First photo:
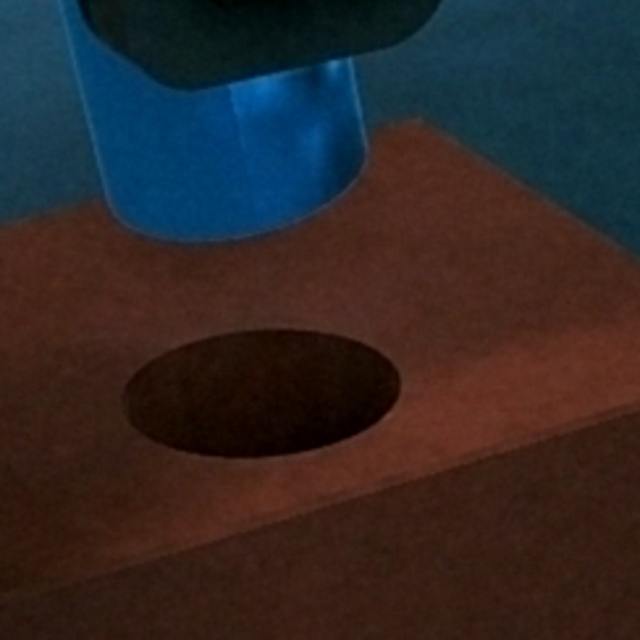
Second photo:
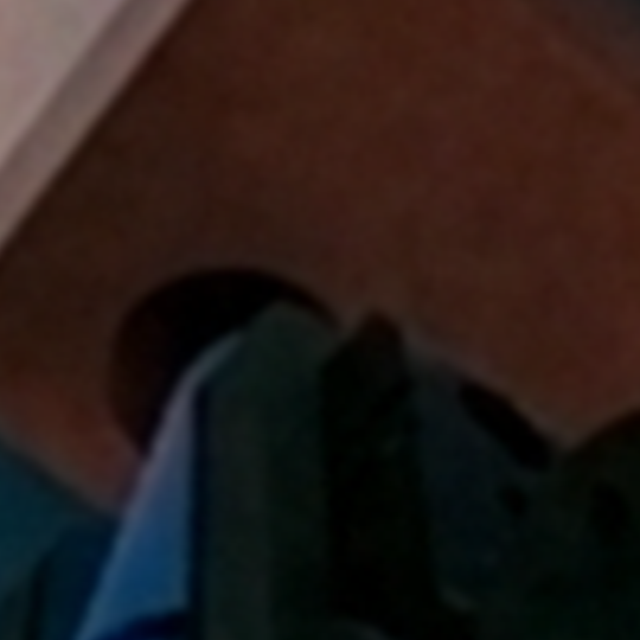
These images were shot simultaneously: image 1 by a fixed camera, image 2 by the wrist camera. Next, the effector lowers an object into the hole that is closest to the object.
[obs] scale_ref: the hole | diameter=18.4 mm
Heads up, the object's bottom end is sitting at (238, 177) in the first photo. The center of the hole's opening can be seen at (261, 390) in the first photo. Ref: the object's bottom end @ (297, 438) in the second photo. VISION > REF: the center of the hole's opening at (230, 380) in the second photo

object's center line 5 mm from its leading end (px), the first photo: (223, 109)
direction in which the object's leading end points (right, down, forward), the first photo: [0.18, 0.82, 0.54]
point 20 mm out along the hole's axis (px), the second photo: (220, 530)
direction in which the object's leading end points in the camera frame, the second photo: [0.18, -0.25, 0.95]
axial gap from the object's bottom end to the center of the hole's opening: 12.9 mm
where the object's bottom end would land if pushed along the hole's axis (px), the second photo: (298, 346)
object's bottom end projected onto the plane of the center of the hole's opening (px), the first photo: (251, 353)
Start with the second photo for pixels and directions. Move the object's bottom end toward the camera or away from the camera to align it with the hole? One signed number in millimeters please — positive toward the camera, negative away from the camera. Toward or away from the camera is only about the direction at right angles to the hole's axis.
-3.0
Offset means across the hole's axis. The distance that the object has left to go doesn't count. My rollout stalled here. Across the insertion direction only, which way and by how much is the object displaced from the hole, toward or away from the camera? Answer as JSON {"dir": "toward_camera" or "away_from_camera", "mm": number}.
{"dir": "toward_camera", "mm": 3.0}
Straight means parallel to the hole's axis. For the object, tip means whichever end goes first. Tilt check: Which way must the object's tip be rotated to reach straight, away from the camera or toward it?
The tip must be rotated 4° toward the camera.
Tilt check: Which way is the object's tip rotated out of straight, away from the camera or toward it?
The tip is rotated 4° away from the camera.
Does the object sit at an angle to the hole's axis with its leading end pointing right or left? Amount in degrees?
7° right
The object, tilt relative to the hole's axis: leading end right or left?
right
